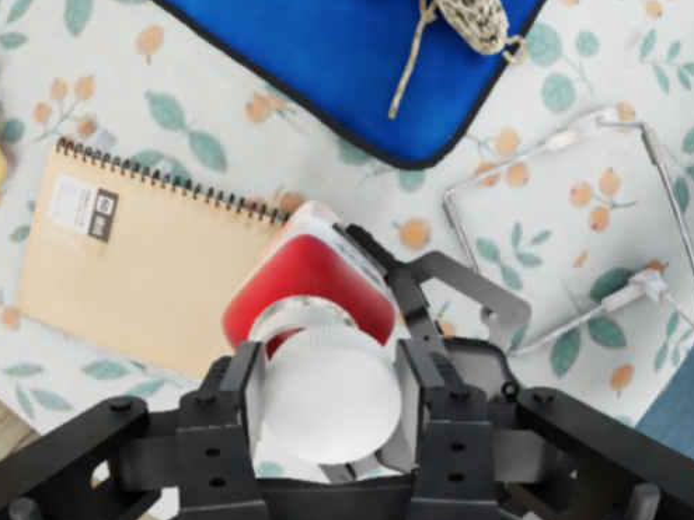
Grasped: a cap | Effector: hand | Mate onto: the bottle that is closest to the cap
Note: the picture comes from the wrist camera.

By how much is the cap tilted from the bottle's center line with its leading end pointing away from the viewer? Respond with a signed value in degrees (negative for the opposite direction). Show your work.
If it were straight, the cap would be seen about 26° from end-on
It's seen about 26° from end-on
Its back end leans 26 - 26 = 0°
Final answer: 0
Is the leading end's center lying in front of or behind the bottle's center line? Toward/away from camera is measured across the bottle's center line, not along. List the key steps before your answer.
Leading end at (330, 384), bottle at (302, 371)
Gap along the axis ≈ 3.7 mm
Pushed straight on, it lands at (330, 379)
Its miss has a component of 7.4 px away from the viewer
Scale that way ≈ 2.79 px/mm
Offset = 7.4 / 2.79 = 2.7 mm
Final answer: Behind
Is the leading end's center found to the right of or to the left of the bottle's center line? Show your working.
Leading end at (330, 384), bottle at (302, 371)
Gap along the axis ≈ 3.7 mm
Pushed straight on, it lands at (330, 379)
Its miss has a component of 28.3 px to the right
Scale that way ≈ 3.16 px/mm
Offset = 28.3 / 3.16 = 9.0 mm
Final answer: Right
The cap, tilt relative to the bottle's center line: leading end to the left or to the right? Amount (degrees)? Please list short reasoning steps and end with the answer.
Leading end at (330, 384)
10 mm back along its center line: (331, 399)
If it were straight, that would be at (331, 399)
The difference has a component of 0.0 px to the right
At about 3.41 px/mm, that's 0.0 / 3.41 = 0.0 mm
Its back end leans asin(0.0 / 10) = 0° that way
Final answer: 0°
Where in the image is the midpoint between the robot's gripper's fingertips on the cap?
(330, 377)
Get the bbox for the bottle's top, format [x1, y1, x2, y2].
[251, 323, 354, 415]
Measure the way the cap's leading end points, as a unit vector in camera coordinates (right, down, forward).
[0.01, -0.07, 1.00]
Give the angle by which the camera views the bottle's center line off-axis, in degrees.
25
